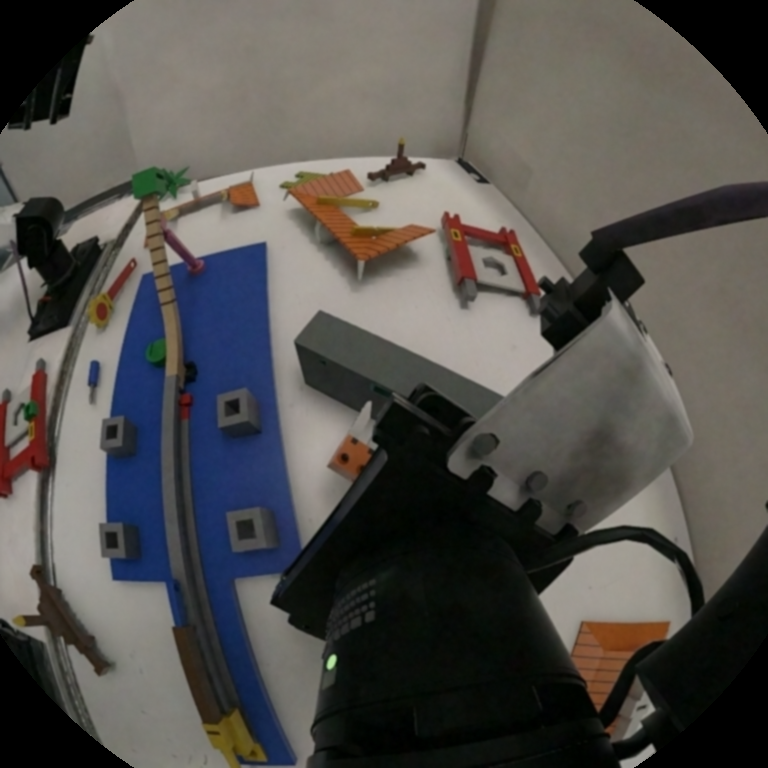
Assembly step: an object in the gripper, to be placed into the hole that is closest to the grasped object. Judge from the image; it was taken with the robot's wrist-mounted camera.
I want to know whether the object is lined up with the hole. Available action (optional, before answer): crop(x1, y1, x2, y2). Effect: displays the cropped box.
crop(270, 350, 430, 510)
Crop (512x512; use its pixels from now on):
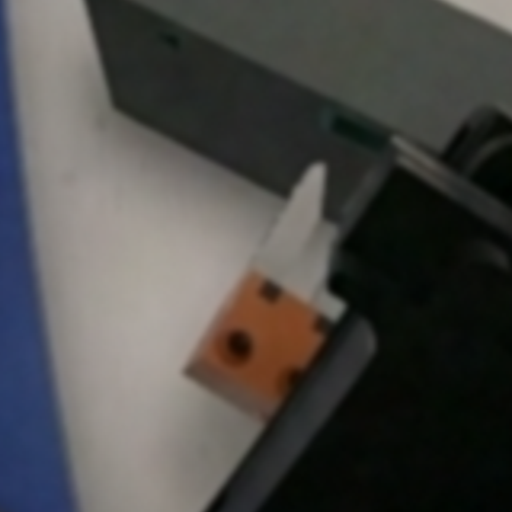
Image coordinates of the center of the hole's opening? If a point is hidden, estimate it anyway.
(380, 144)
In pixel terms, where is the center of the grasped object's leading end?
(353, 191)
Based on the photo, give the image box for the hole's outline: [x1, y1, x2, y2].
[328, 109, 434, 179]
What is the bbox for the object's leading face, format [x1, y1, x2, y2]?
[309, 160, 397, 221]
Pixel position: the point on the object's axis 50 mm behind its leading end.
(240, 389)
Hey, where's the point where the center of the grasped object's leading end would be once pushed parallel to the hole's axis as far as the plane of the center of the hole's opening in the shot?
(379, 145)
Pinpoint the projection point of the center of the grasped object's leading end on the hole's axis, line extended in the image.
(353, 190)
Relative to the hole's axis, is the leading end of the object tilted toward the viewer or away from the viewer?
Away
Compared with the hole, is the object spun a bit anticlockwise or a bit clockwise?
clockwise
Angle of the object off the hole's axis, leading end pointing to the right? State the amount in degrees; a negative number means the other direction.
-0.4
